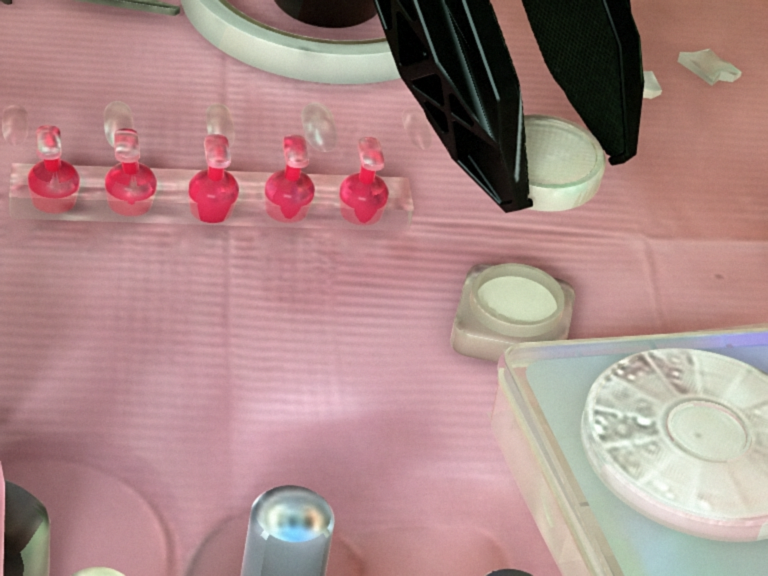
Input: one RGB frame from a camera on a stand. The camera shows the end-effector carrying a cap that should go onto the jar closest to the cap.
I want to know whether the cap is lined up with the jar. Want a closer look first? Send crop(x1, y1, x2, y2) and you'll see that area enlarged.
crop(368, 80, 768, 480)
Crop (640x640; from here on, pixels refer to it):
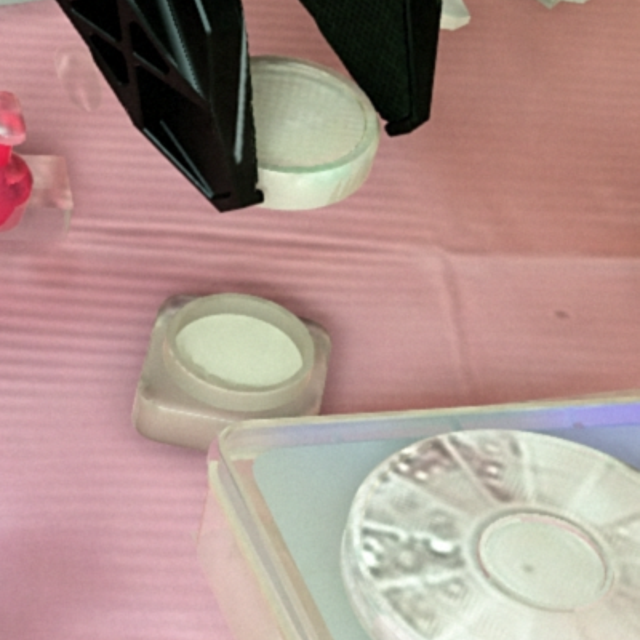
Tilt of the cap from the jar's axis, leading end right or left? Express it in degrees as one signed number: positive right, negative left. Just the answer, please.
+1
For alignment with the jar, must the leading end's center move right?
yes
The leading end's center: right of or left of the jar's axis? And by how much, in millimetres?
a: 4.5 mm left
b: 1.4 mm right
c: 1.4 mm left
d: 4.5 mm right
c
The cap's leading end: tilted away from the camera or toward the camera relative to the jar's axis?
away
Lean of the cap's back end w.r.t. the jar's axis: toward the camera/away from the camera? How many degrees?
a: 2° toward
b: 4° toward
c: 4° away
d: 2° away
a
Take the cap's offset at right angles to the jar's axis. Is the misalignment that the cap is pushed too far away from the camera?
No
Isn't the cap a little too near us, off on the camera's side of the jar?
Yes
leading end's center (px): (276, 146)
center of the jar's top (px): (241, 342)
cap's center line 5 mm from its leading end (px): (282, 121)
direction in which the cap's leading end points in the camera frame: [-0.11, 0.74, 0.67]
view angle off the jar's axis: 50°
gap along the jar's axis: 45.7 mm
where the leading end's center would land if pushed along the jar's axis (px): (227, 366)
